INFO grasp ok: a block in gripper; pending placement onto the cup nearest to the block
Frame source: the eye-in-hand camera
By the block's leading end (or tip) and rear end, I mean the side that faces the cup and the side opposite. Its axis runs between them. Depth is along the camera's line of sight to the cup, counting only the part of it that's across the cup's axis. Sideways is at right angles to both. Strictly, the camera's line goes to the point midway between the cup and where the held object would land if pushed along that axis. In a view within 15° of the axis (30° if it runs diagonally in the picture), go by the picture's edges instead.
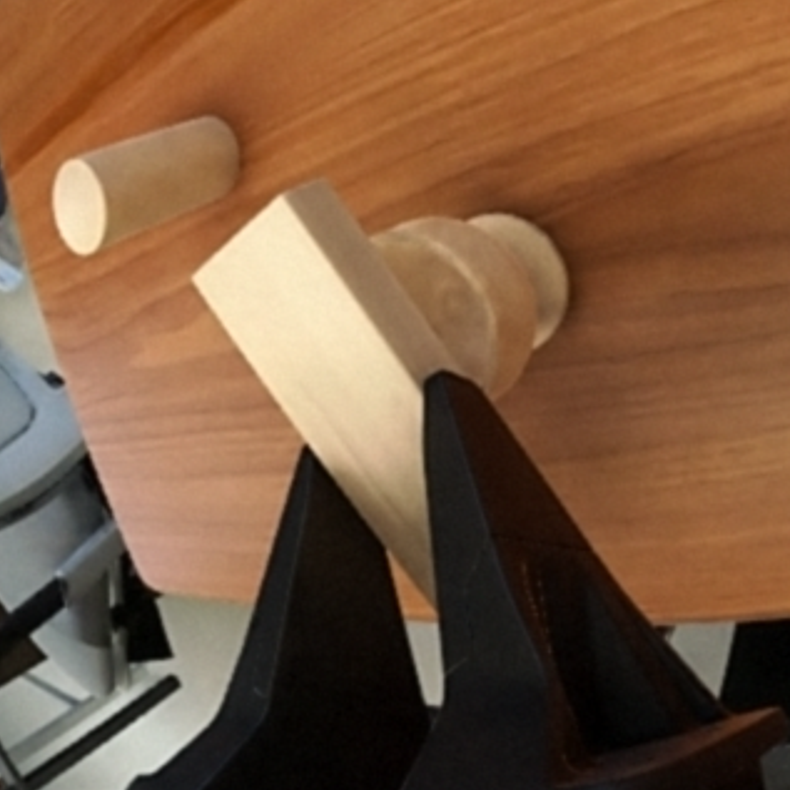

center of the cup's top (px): (401, 336)
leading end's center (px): (410, 406)
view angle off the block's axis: 39°
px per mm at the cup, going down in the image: 4.5

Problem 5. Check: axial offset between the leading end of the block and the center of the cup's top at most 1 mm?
no
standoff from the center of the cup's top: 18.6 mm
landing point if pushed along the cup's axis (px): (454, 376)

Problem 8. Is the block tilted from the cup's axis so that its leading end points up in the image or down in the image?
up

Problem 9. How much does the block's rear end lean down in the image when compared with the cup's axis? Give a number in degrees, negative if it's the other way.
9

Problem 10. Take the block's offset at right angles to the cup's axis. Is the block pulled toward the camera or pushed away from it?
pulled

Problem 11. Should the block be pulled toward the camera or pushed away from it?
pushed
